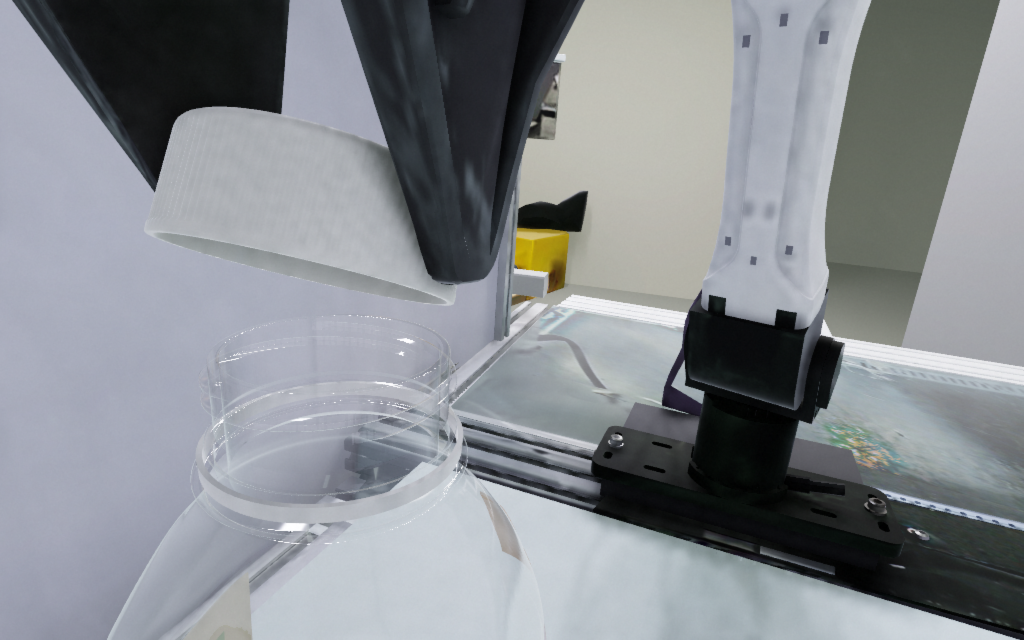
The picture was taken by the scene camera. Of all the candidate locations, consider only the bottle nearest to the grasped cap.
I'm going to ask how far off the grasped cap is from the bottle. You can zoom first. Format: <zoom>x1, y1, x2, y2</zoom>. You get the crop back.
<zoom>0, 0, 580, 580</zoom>
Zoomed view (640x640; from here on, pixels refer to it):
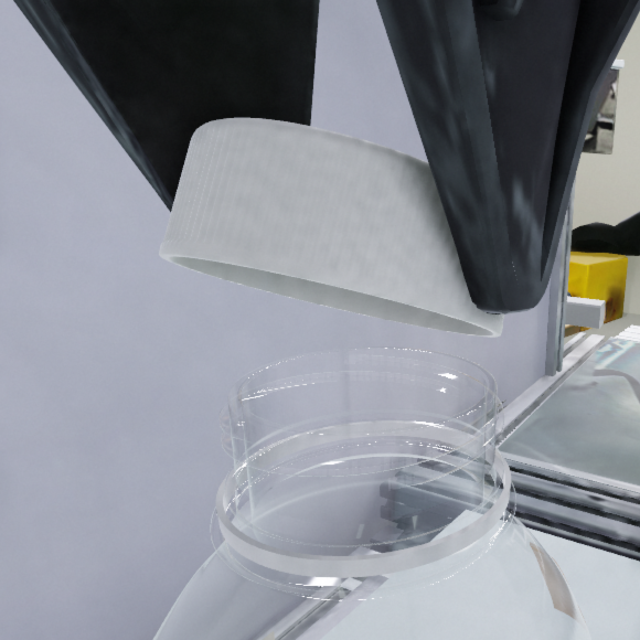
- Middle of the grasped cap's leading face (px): (344, 302)
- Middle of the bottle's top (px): (370, 382)
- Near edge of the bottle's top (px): (374, 435)
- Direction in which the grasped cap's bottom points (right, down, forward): [-0.21, 0.98, -0.06]
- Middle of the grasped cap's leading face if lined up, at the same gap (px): (368, 296)
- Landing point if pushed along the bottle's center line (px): (348, 391)
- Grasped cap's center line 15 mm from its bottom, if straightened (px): (340, 187)
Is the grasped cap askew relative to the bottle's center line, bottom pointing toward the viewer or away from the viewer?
Toward
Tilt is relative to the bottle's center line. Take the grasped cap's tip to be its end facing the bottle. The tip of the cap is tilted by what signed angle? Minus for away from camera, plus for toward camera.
+17°
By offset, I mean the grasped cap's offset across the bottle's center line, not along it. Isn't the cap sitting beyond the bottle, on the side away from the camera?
No
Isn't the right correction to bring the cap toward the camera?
No
